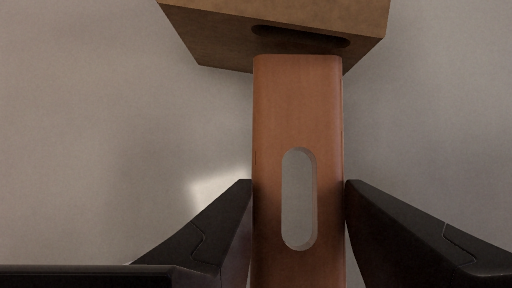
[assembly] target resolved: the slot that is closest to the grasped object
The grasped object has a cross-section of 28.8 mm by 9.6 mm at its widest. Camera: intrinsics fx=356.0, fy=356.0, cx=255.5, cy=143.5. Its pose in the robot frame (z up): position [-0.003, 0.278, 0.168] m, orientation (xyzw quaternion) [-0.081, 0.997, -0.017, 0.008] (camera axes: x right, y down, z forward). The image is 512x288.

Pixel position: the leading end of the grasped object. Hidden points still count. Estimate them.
(297, 60)
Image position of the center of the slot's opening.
(300, 37)
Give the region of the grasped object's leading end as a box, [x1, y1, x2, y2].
[253, 53, 341, 65]
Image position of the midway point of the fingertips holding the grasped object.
(292, 195)
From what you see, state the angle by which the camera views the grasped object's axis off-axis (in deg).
69
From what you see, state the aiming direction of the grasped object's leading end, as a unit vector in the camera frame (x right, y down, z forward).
[0.01, -0.99, 0.14]
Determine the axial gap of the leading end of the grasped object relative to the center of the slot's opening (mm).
4.0
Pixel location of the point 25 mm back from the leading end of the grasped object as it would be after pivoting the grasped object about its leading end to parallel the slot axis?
(285, 135)
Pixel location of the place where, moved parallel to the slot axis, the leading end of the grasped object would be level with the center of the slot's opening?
(299, 47)
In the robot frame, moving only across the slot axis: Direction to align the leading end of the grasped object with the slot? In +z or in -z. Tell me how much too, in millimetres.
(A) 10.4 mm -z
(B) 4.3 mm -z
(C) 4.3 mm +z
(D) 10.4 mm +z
D
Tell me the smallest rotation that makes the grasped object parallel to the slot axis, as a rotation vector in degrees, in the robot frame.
[-6, 0, -9]
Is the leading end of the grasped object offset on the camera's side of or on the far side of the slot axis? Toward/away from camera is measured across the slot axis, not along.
far side
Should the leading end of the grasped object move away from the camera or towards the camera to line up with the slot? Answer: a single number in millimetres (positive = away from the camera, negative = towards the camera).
-10.4
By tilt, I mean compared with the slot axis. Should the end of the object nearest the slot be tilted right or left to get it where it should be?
right
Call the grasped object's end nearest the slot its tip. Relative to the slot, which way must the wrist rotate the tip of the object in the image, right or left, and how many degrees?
Right, 9 degrees
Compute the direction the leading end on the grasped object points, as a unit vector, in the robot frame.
[0.15, -0.98, -0.10]
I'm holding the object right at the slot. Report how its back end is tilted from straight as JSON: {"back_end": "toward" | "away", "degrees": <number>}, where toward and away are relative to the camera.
{"back_end": "toward", "degrees": 6}
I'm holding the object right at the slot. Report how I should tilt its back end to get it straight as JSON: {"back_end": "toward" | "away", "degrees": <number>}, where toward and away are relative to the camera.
{"back_end": "away", "degrees": 6}
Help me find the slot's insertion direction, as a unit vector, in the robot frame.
[0.00, -1.00, 0.00]
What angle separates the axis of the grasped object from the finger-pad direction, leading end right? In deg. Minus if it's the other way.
0
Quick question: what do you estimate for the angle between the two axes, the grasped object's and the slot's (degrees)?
10
